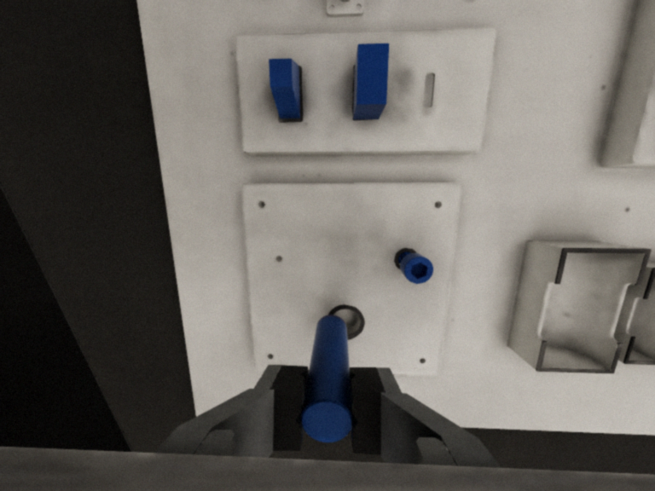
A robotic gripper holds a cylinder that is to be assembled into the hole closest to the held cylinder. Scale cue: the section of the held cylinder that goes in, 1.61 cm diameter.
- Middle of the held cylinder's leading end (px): (331, 328)
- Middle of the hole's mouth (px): (345, 322)
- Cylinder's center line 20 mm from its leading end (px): (330, 354)
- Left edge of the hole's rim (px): (330, 322)
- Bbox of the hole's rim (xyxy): [330, 309, 360, 336]
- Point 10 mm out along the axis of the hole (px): (346, 333)
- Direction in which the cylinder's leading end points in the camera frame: [0.05, -0.19, 0.98]
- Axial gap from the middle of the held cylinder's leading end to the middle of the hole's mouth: 9.8 mm
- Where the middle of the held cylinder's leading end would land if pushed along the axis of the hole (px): (331, 318)
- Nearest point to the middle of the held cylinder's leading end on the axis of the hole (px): (346, 332)
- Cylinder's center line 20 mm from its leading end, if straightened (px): (330, 354)

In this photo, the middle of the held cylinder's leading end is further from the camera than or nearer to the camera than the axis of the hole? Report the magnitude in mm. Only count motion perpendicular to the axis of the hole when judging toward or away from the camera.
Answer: 2.7 mm nearer

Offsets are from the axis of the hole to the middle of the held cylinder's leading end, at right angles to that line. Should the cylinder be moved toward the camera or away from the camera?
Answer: away from the camera

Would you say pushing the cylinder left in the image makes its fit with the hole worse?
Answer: Yes
